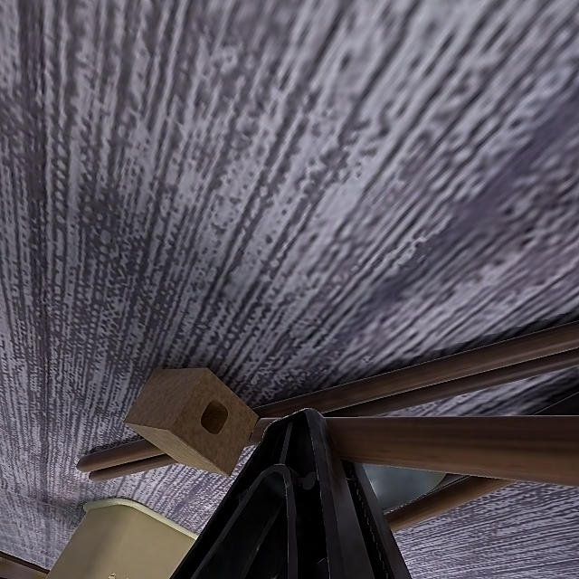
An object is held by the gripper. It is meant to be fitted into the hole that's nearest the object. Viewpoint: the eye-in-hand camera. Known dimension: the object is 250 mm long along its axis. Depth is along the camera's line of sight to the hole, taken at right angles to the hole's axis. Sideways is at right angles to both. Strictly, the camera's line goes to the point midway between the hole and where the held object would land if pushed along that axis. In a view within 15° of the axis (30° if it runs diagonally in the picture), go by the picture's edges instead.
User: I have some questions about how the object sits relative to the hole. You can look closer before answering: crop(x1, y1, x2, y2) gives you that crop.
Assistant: crop(140, 380, 290, 530)
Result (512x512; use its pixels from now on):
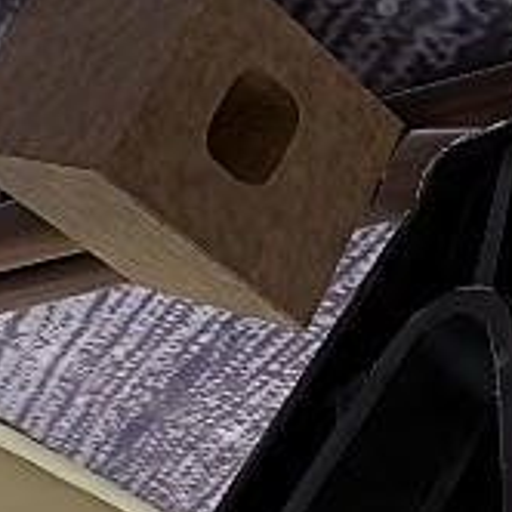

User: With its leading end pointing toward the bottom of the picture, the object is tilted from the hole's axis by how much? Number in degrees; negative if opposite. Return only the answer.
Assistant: 3

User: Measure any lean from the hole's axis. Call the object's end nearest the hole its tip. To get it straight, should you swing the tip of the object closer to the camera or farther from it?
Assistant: closer

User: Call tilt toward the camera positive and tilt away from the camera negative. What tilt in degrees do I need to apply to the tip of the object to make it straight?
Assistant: +9°
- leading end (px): [418, 187]
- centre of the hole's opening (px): [254, 126]
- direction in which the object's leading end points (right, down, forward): [-0.66, 0.27, 0.71]
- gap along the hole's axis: 20.9 mm
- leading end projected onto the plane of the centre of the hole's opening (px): [245, 163]
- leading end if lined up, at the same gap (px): [426, 144]
